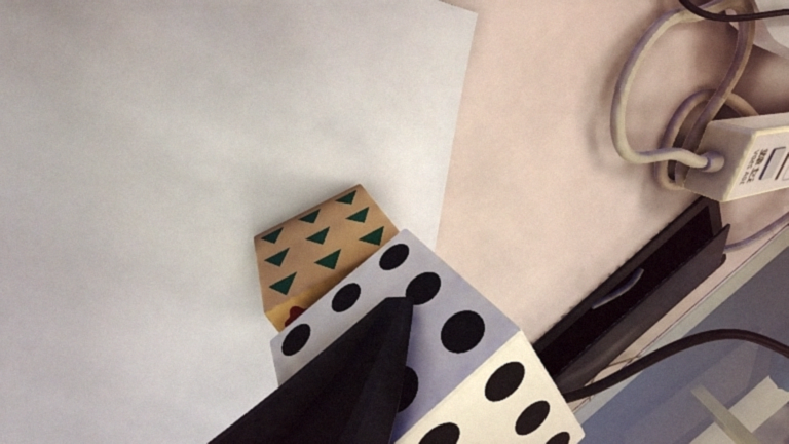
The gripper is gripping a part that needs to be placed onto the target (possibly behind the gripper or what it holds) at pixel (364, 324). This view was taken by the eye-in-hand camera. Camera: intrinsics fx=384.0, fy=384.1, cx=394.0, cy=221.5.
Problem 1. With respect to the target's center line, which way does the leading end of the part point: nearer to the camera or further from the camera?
further

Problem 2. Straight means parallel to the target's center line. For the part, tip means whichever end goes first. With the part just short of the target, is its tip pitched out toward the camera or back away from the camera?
Back away from the camera

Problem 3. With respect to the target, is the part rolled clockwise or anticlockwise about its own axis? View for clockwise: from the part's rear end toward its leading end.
anticlockwise

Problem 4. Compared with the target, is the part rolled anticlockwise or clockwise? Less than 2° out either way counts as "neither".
anticlockwise

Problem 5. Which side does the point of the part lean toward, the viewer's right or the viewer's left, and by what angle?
The viewer's left, 3°

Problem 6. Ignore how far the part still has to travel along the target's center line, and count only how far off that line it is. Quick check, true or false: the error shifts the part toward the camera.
True

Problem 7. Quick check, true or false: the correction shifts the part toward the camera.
False

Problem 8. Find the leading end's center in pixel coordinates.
(383, 328)

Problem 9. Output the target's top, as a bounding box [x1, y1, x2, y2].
[262, 237, 443, 398]

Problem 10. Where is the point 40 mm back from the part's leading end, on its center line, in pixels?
(437, 414)

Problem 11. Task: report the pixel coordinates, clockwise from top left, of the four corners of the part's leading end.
(267, 340), (404, 225), (472, 319), (365, 415)

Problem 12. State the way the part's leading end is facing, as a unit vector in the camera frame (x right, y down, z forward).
[-0.40, -0.36, 0.84]

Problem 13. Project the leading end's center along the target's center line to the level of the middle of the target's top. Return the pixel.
(371, 305)

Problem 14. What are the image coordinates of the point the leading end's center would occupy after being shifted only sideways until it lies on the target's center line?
(375, 348)
